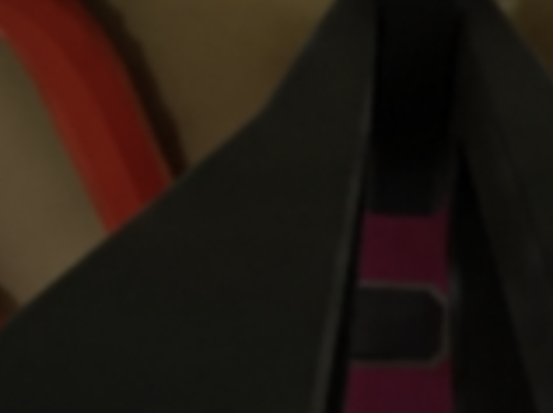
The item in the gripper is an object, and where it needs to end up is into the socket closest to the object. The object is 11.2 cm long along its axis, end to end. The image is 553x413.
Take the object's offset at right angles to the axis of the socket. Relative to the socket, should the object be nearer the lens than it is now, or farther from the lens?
Nearer

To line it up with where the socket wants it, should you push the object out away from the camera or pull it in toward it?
Pull in

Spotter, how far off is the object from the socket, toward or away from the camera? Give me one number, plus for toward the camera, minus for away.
-2 mm
